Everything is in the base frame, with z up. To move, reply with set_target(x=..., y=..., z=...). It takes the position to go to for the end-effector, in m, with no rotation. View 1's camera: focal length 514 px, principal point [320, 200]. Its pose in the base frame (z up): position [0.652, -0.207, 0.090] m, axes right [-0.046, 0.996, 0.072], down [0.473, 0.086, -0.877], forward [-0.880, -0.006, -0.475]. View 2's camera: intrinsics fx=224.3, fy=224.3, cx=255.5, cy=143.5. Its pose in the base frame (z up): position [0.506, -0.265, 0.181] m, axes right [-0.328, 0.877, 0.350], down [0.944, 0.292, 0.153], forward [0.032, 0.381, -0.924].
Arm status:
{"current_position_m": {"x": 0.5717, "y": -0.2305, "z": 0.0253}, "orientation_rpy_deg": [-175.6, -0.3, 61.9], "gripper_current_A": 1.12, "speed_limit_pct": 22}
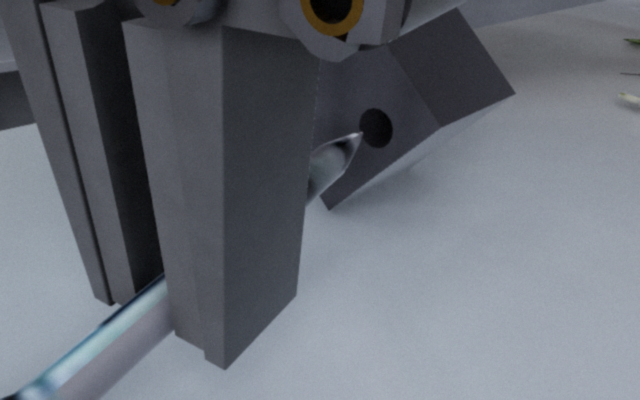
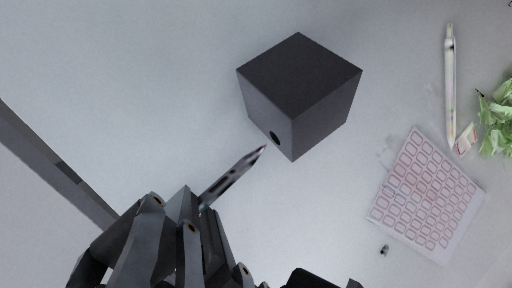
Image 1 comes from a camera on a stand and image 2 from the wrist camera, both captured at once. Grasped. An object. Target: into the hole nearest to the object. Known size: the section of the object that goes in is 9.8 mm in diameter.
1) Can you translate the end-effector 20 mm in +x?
set_target(x=0.5917, y=-0.2305, z=0.0253)

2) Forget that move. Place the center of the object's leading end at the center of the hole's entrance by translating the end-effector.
set_target(x=0.5658, y=-0.2261, z=0.0250)
